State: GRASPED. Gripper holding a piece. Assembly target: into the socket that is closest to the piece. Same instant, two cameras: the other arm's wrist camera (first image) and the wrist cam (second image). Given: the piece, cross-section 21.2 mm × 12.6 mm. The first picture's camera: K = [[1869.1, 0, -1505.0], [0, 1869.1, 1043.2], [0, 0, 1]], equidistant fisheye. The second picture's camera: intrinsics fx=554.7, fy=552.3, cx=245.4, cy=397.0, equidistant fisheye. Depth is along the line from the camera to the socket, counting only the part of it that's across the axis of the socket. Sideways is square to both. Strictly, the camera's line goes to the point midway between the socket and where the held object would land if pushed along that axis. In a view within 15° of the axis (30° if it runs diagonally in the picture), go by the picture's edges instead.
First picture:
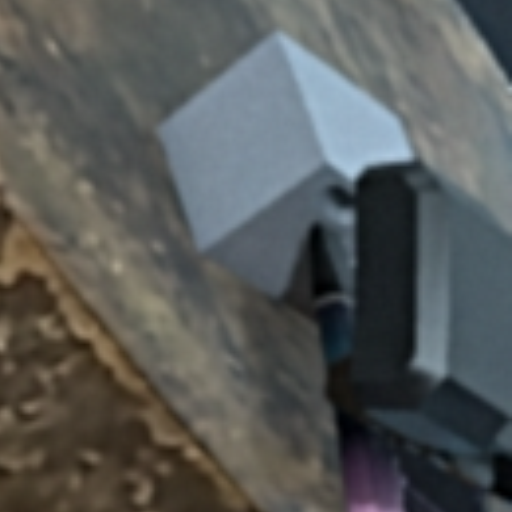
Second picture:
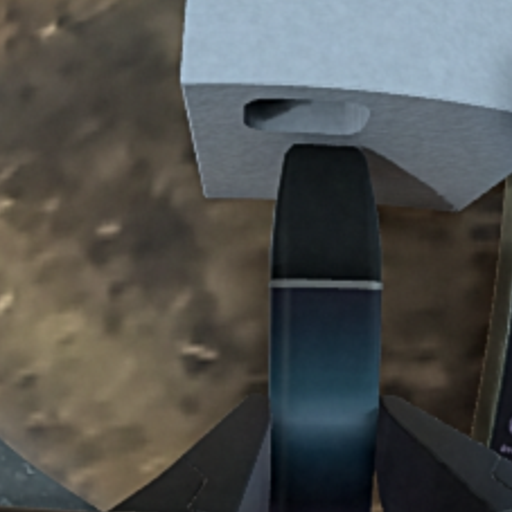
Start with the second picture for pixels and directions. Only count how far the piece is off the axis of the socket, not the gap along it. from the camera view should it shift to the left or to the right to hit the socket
to the left
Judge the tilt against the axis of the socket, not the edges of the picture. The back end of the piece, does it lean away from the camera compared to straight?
Yes
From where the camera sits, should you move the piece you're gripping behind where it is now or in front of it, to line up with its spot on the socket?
In front
